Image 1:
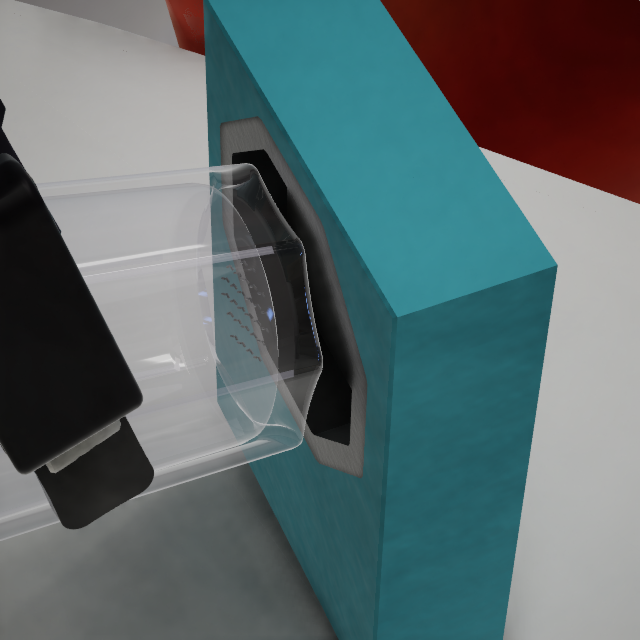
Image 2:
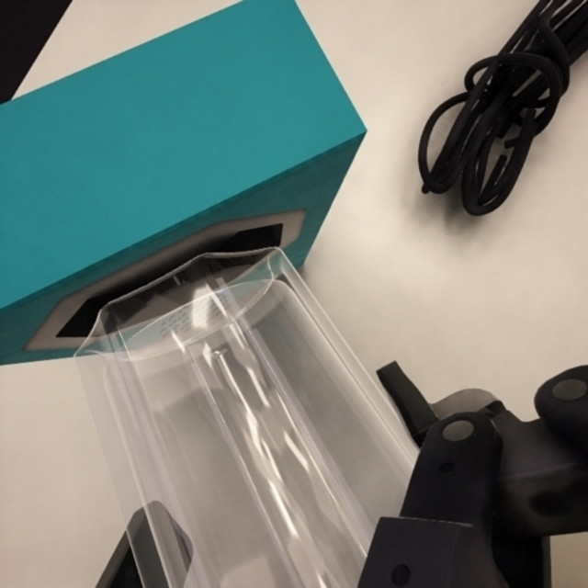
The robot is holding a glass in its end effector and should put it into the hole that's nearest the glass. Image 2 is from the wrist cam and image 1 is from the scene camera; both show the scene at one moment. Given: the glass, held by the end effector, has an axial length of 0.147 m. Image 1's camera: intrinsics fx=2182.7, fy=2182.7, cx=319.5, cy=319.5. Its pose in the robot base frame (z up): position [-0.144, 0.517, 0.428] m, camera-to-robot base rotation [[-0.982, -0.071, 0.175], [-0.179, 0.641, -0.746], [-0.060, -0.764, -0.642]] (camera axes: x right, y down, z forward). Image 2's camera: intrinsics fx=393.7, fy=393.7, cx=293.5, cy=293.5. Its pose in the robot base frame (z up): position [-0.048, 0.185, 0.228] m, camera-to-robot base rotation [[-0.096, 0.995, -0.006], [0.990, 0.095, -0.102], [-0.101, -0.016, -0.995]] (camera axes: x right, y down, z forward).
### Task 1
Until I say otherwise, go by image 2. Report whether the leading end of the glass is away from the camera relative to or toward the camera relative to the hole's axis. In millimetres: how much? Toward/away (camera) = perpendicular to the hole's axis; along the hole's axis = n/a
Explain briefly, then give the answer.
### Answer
Image 2: leading end at (191, 309), hole at (183, 284)
Image 1: leading end at (255, 305), hole at (289, 297)
Let g be the gap along the axis, d the offset away from image 2's camera, and s the offset to the right in image 2
s ≈ -1.3 mm
In image 2 it looks 7.9 mm out along the axis: 0.98 g + 0.21 d = 7.9
In image 1 it looks -0.6 mm across the axis (down is positive): 0.51 d + 0.86 s = -0.6
Solving: g = 7.8 mm, d = 1.0 mm
Answer: away, 1.0 mm

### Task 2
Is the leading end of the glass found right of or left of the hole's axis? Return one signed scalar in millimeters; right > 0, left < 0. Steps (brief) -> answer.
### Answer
Leading end at (191, 309), hole at (183, 284)
Gap along the axis ≈ 7.9 mm
Pushed straight in, it lands at (180, 287)
Its miss has a component of 4.2 px left
Scale that way ≈ 3.25 px/mm
Offset = 4.2 / 3.25 = 1.3 mm
Answer: -1.3

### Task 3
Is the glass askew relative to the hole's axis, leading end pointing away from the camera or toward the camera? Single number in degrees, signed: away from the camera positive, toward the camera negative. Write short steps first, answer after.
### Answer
If it were straight, the glass would be seen about 82° from end-on
It's seen about 71° from end-on
Its back end leans 82 - 71 = 11° toward the camera, so its leading end points away from the camera
Answer: 11
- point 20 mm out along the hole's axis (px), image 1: (209, 322)
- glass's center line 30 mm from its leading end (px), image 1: (135, 329)
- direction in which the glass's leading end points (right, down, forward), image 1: [0.89, -0.18, 0.42]
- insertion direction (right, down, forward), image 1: [0.92, -0.30, 0.27]
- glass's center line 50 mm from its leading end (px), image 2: (266, 457)
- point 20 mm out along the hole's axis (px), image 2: (212, 341)
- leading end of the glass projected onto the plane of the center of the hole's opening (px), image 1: (287, 295)

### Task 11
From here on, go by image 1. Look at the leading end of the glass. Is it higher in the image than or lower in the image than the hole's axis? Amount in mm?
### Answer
higher, 0.6 mm

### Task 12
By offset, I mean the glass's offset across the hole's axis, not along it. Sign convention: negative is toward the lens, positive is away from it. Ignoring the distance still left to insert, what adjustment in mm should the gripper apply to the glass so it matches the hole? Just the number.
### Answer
-1.6

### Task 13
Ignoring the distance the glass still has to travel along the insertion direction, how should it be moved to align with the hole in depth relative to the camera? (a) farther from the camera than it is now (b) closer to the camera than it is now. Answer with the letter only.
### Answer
b
